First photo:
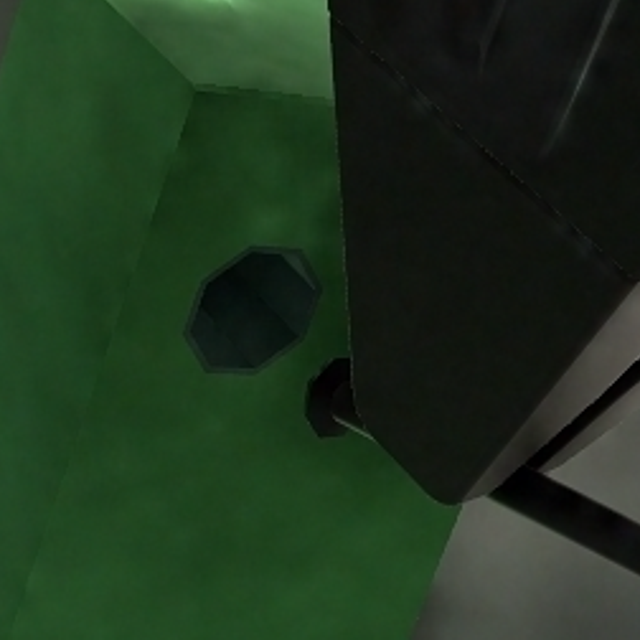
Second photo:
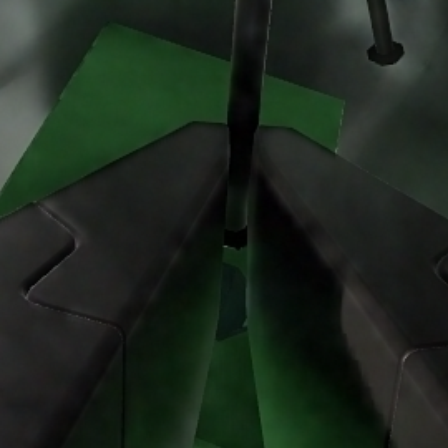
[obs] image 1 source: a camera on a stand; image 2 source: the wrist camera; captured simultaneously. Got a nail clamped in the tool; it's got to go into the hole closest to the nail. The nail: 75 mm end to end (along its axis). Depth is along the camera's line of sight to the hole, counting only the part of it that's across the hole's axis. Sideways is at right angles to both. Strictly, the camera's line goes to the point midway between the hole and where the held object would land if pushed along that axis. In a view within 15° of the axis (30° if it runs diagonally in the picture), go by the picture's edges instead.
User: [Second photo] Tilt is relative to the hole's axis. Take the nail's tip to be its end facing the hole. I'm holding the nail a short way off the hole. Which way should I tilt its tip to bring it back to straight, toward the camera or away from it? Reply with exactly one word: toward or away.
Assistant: toward
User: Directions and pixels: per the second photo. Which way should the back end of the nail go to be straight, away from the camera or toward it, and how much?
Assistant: Away from the camera, 13.2 degrees.
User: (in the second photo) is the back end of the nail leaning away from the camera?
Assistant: no
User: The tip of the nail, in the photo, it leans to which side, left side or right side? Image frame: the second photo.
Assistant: right
